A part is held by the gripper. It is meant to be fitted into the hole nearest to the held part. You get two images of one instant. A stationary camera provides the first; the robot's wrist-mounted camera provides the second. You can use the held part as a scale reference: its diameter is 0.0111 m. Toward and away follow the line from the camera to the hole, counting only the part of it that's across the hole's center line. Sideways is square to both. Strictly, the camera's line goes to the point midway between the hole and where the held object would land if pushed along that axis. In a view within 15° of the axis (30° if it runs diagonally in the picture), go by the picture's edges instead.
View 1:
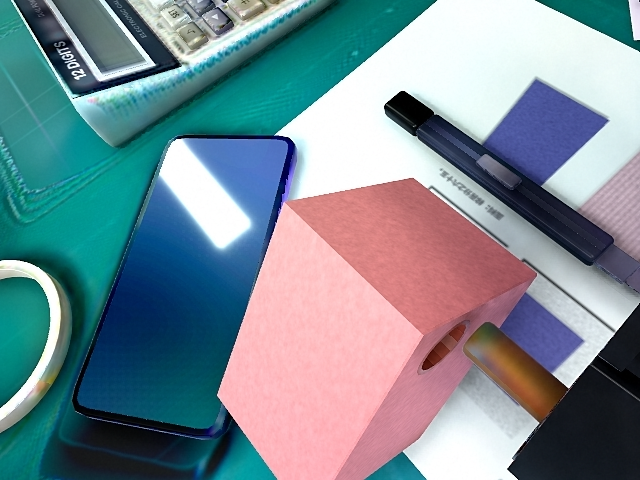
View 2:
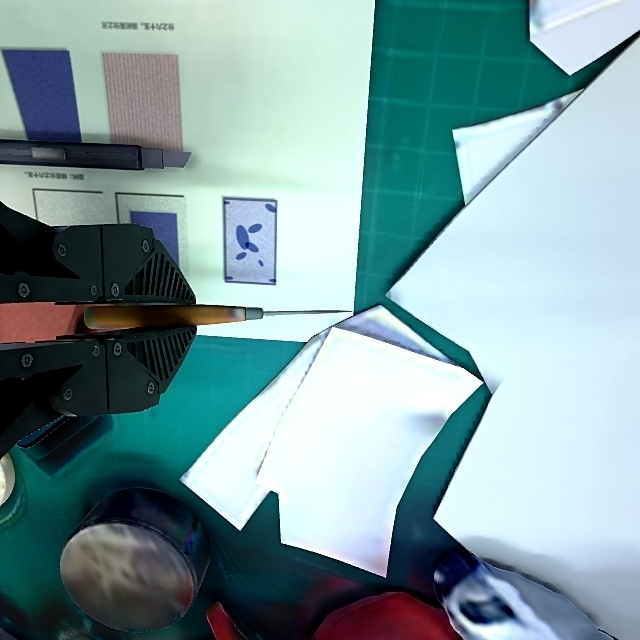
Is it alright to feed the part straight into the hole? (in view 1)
Not yet. Swing the part's tail end 8° toward the camera, pivoting on its leading end. Move the part 7.9 mm down in the image. Then slide it straight in.
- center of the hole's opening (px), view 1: [444, 347]
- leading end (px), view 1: [473, 334]
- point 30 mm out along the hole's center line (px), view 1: [536, 435]
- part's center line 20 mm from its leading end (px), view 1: [535, 389]
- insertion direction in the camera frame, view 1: [-0.63, -0.60, 0.49]
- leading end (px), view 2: [88, 317]
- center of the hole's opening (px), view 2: [85, 331]
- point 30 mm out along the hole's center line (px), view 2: [144, 334]
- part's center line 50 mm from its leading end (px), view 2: [191, 315]
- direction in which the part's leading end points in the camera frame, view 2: [-1.00, 0.02, -0.05]
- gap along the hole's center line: 3.1 mm
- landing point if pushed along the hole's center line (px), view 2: [82, 317]
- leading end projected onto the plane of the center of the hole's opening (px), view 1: [464, 326]

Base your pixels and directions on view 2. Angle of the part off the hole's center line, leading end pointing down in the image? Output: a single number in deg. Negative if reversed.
4
